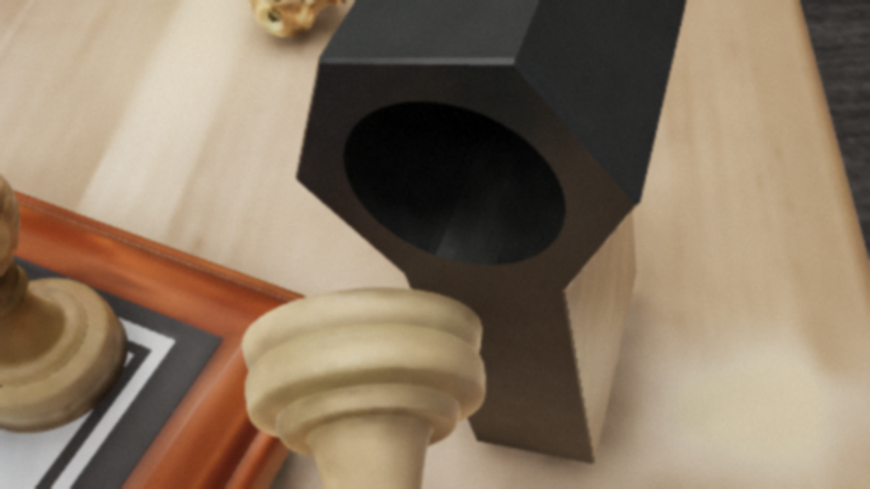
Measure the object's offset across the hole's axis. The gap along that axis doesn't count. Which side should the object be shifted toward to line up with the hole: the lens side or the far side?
the lens side
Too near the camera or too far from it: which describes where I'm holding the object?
Too far from it.
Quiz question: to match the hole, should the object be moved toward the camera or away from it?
Toward it
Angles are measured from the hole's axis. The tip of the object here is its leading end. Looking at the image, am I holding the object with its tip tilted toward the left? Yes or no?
Yes
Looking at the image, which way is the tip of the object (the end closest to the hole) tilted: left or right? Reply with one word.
left
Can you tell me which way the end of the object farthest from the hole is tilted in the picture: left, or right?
Right
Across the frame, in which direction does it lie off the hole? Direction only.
left
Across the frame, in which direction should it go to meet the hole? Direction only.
right
